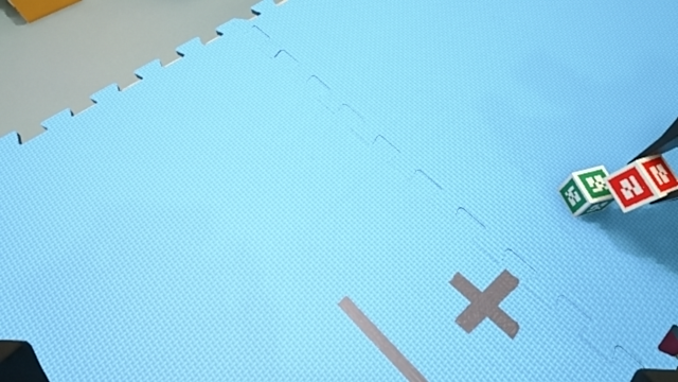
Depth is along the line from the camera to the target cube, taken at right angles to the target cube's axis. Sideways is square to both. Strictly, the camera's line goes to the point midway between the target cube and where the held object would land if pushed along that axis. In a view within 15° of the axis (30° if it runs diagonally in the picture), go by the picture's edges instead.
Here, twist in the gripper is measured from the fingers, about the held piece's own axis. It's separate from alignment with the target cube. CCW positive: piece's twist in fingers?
+5°
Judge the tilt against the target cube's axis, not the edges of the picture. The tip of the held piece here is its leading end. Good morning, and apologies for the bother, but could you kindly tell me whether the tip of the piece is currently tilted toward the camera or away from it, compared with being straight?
Toward
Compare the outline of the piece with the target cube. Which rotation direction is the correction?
Clockwise
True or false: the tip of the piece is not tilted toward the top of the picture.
False
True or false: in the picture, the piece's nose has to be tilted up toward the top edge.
False
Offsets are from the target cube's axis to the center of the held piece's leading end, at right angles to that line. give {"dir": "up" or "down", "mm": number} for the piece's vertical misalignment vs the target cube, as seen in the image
{"dir": "down", "mm": 20}
